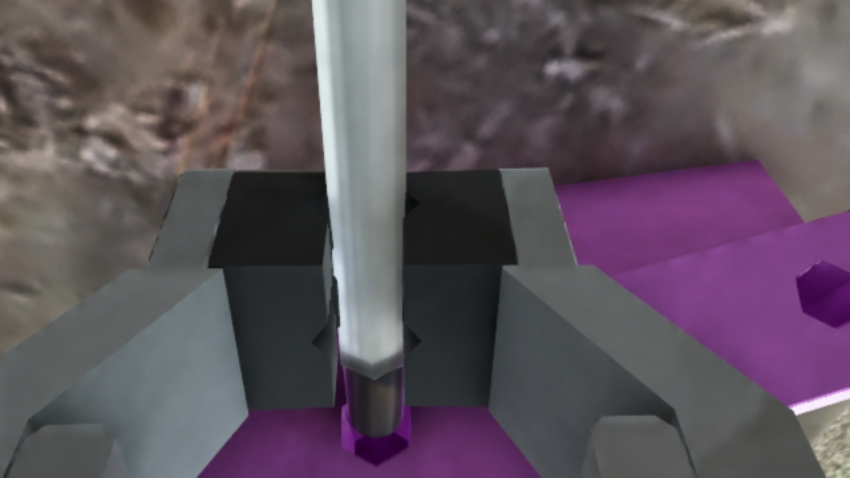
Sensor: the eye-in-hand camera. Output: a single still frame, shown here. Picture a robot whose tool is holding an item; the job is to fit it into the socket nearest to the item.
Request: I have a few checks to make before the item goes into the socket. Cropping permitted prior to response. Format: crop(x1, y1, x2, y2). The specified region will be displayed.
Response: crop(230, 198, 510, 478)
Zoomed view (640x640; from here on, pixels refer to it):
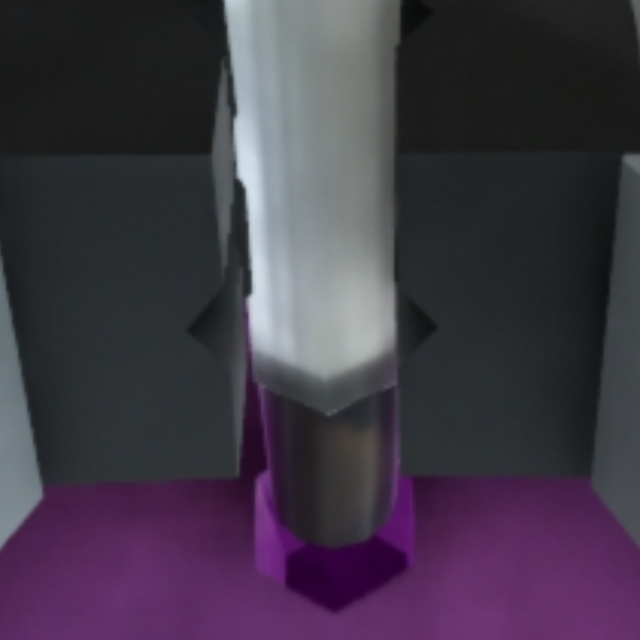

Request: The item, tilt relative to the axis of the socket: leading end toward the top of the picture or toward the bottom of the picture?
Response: Down

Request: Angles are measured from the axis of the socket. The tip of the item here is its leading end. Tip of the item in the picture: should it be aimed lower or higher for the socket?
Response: higher

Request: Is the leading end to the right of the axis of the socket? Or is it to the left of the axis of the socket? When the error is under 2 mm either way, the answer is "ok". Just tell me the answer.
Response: ok

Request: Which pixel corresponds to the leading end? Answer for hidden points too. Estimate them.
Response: (334, 506)

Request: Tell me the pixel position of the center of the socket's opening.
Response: (334, 520)

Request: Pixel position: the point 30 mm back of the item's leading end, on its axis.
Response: (318, 91)

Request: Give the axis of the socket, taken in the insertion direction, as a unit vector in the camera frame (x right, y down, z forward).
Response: [-0.03, 0.38, 0.93]

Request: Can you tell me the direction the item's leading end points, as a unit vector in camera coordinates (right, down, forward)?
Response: [-0.02, 0.76, 0.66]

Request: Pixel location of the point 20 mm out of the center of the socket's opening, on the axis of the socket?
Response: (322, 450)

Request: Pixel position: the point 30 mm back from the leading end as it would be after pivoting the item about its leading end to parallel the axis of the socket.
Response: (313, 378)

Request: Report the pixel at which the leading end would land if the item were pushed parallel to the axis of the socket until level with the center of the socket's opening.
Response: (336, 517)

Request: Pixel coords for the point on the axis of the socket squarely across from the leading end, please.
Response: (332, 509)
